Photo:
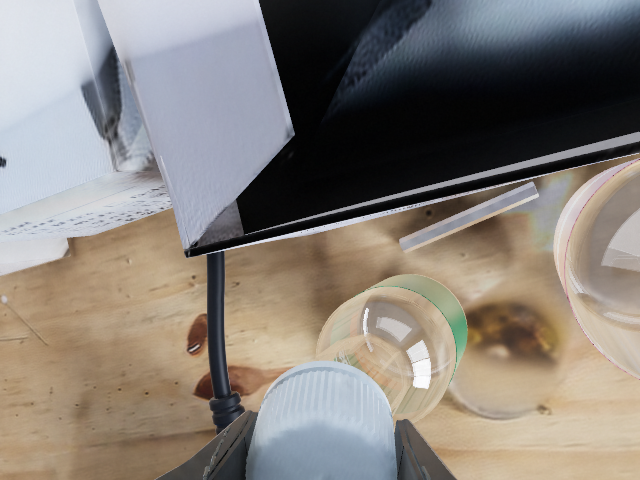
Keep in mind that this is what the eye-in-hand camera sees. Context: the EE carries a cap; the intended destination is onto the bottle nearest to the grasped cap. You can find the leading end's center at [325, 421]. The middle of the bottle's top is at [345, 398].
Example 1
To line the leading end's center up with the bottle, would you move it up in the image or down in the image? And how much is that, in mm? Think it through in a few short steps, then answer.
Leading end at [325, 421], bottle at [345, 398]
Gap along the axis ≈ 16.6 mm
Pushed straight on, it lands at [345, 399]
Its miss has a component of 1.6 px down in the image
Scale that way ≈ 3.71 px/mm
Offset = 1.6 / 3.71 = 0.4 mm
Answer: Up, 0.4 mm
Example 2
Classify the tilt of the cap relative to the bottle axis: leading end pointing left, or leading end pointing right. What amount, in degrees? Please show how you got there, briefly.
Leading end at [325, 421]
20 mm back along its center line: [320, 473]
If it were straight, that would be at [295, 454]
The difference has a component of 23.9 px right
At about 4.58 px/mm, that's 23.9 / 4.58 = 5.2 mm
Its rear end leans asin(5.2 / 20) = 15° that way, so its leading end points left
Answer: Left, 15°
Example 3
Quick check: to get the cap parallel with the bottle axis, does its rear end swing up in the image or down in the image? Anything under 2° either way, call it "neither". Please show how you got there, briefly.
Leading end at [325, 421]
20 mm back along its center line: [320, 473]
If it were straight, that would be at [295, 454]
The difference has a component of 17.7 px down in the image
At about 4.68 px/mm, that's 17.7 / 4.68 = 3.8 mm
Its rear end leans asin(3.8 / 20) = 11° that way, so its leading end points up in the image
Answer: Up
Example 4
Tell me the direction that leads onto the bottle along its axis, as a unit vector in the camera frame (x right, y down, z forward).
[0.32, -0.07, 0.94]
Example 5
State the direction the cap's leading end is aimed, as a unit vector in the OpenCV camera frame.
[0.06, -0.26, 0.96]
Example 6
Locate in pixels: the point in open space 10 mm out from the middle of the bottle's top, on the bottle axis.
[334, 410]
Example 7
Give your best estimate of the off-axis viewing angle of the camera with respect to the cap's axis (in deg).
32°
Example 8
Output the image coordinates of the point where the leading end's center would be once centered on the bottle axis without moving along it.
[325, 419]
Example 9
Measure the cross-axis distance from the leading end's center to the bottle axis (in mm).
0.4 mm
